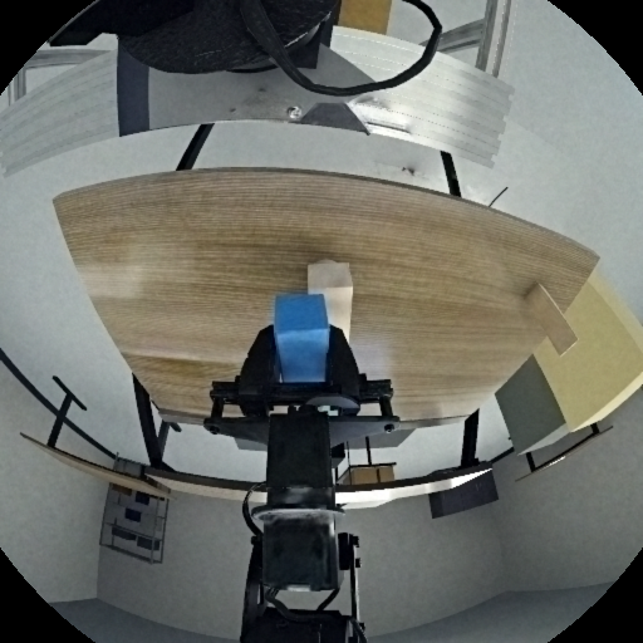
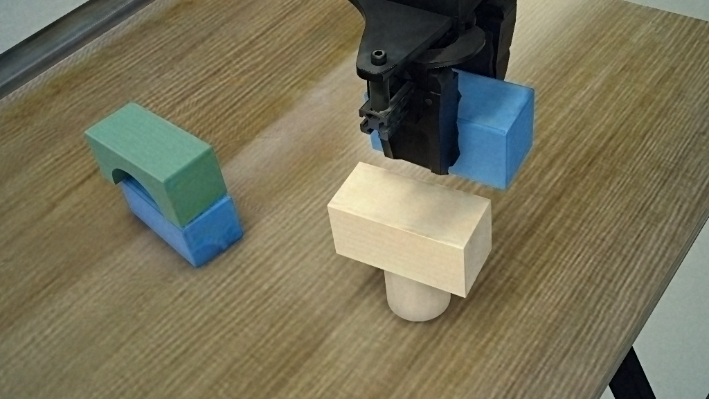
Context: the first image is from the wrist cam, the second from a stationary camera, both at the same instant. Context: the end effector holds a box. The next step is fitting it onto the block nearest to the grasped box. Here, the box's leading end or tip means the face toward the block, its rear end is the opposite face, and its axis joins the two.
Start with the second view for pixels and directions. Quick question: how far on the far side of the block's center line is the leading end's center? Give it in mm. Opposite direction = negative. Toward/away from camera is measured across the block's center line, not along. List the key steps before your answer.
The second view: leading end at (451, 147), block at (407, 202)
The first view: leading end at (301, 328), block at (330, 321)
Let g be the gap along the axis, d the offset away from the second view's camera, and s the offset to the right in the second view
s ≈ 18.5 mm
In the second view it looks 20.5 mm out along the axis: 0.72 g + 0.69 d - 0.03 s = 20.5
In the first view it looks -19.8 mm across the axis (right is positive): -0.91 d - 0.41 s = -19.8
Solving: g = 16.4 mm, d = 13.4 mm
Final answer: 13.4
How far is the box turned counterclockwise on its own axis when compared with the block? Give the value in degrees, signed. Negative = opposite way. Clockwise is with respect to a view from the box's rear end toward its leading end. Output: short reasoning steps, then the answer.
Across its leading end, its midline runs from (386, 128) to (520, 168)
Matched to the block, that would run from (385, 130) to (522, 166)
So it's rolled about 3° clockwise
Final answer: -3
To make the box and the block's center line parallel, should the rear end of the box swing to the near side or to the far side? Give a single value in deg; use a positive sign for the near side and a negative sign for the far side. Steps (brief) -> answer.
If it were straight, the box would be seen about 50° from end-on
It's seen about 49° from end-on
Its rear end leans 50 - 49 = 1° to the near side, so its leading end points to the far side
Final answer: -1
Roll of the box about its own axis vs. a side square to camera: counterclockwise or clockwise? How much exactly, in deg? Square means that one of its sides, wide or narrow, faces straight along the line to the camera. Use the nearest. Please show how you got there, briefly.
Across its leading end, its midline runs from (386, 128) to (520, 168)
Square to the camera, that would run from (376, 151) to (527, 144)
So it's rolled about 28° clockwise
Final answer: Clockwise, 28°
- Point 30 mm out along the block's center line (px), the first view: (333, 353)
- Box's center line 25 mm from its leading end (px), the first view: (301, 358)
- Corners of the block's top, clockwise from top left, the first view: (307, 288), (353, 286), (348, 347), (312, 348)
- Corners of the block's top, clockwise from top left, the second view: (359, 160), (493, 199), (463, 249), (323, 204)
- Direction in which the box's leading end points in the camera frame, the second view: [0.11, 0.71, 0.69]
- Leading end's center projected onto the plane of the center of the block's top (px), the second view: (451, 177)
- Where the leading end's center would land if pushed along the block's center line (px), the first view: (301, 311)
